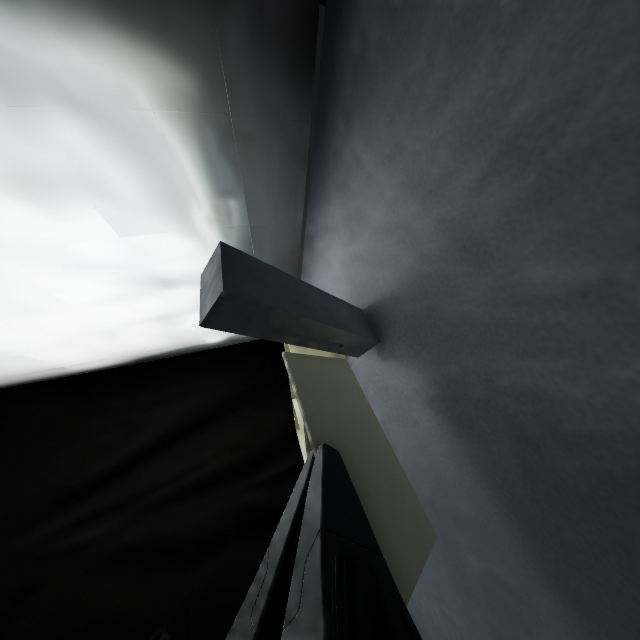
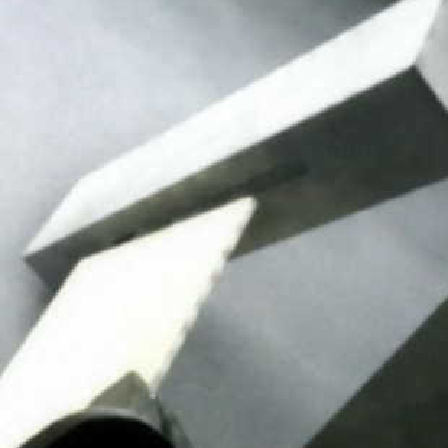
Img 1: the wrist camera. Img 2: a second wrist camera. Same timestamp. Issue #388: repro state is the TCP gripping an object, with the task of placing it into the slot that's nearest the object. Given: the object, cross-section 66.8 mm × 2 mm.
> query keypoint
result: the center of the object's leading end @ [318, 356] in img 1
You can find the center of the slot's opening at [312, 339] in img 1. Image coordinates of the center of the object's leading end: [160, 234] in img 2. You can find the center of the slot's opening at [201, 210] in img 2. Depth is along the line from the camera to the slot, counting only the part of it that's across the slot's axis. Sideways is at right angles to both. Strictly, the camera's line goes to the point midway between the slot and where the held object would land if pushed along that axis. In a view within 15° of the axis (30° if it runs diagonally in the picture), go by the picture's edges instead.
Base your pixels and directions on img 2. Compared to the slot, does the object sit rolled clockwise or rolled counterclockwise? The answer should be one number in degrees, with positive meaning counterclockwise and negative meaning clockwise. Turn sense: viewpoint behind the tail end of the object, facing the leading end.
-1
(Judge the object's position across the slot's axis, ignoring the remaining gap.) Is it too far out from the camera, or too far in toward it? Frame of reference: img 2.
Too far out from the camera, 3 mm.
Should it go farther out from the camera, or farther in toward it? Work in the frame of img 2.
Farther in toward the camera, 3 mm.
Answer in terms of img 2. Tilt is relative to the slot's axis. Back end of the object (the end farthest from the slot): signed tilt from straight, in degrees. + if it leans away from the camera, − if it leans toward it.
4°
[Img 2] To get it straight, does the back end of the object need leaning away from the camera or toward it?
Toward the camera
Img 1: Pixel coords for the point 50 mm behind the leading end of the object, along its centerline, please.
[350, 428]
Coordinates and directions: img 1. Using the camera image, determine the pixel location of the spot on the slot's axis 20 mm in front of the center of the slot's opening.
[320, 363]
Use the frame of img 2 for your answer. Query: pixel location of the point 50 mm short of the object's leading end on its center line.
[64, 389]
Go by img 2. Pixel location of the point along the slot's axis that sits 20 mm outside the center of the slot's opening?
[169, 261]
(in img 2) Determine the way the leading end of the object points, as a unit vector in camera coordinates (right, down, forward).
[0.42, -0.66, 0.62]
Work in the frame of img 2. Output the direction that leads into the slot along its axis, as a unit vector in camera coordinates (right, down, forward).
[0.41, -0.61, 0.67]
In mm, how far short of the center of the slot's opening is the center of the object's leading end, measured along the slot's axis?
11 mm
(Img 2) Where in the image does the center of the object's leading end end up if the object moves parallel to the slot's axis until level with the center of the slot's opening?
[178, 206]
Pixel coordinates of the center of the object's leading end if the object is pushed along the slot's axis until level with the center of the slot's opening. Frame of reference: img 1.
[314, 343]
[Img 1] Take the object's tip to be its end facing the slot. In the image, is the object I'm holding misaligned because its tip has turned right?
No
